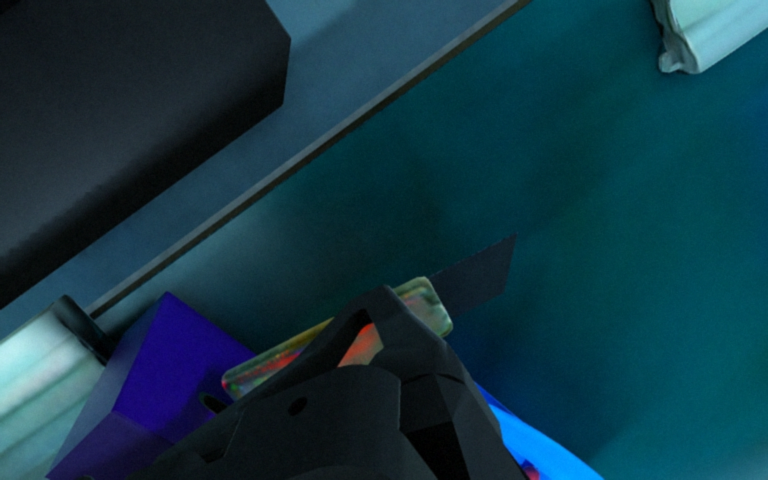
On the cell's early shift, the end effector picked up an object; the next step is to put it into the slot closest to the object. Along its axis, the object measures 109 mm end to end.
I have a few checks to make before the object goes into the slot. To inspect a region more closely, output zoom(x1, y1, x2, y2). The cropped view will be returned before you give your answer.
zoom(170, 90, 560, 480)
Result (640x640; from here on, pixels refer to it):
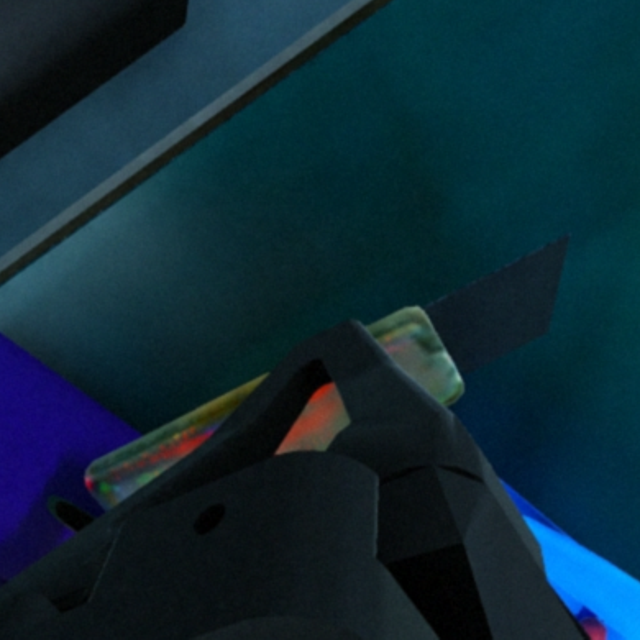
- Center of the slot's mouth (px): (104, 537)
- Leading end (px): (114, 510)
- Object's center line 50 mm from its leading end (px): (324, 406)
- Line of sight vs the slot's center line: 61°
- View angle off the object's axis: 61°
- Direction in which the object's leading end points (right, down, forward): [-0.89, 0.46, 0.10]
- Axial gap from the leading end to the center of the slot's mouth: 5.1 mm
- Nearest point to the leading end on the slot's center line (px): (121, 520)
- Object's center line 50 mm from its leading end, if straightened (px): (283, 345)
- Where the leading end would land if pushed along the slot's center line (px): (97, 526)
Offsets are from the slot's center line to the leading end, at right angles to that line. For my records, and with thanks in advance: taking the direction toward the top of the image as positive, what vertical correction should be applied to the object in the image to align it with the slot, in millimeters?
-2.6 mm
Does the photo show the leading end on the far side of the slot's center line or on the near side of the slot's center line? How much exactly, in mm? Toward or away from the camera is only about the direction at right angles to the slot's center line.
Far side, 0.8 mm
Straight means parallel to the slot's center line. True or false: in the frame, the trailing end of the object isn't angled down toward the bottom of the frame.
False
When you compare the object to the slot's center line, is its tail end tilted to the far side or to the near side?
Near side
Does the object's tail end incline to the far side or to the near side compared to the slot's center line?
Near side
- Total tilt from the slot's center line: 17°
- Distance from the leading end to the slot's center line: 2.7 mm
